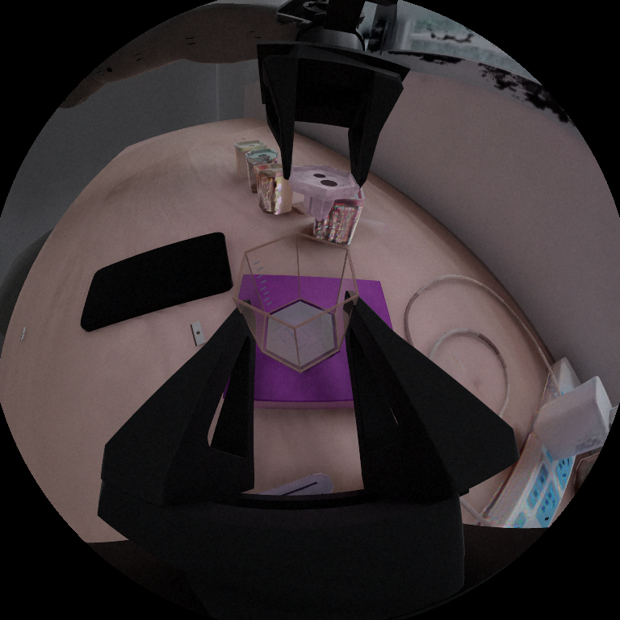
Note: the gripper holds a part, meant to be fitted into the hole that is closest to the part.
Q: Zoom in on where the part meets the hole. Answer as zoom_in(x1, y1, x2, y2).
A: zoom_in(210, 220, 420, 430)
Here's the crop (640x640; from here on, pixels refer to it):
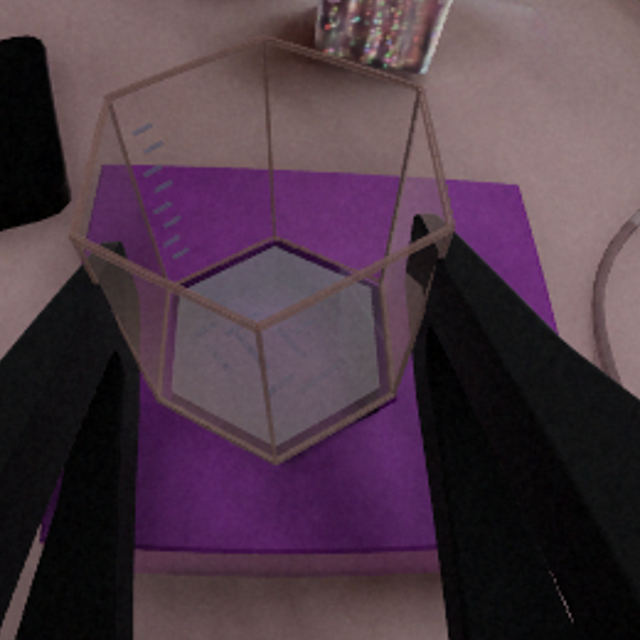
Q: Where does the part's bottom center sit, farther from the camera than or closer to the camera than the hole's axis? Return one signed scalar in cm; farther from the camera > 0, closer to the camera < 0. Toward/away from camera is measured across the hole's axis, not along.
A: -0.39
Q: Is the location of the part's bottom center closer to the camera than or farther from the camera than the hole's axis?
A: closer
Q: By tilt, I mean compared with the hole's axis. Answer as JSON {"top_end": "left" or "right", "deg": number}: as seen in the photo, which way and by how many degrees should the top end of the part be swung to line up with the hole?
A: {"top_end": "right", "deg": 6}
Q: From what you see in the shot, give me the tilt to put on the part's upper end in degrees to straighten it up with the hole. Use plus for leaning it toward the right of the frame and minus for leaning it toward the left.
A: 6°
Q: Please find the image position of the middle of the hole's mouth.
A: (281, 340)
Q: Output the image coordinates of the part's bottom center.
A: (275, 341)
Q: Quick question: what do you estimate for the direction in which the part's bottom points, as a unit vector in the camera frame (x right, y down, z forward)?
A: [0.00, 0.58, 0.81]
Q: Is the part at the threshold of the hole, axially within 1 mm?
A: no
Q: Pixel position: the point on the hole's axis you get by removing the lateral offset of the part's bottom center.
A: (284, 322)
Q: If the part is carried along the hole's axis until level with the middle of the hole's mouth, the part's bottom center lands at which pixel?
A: (273, 359)
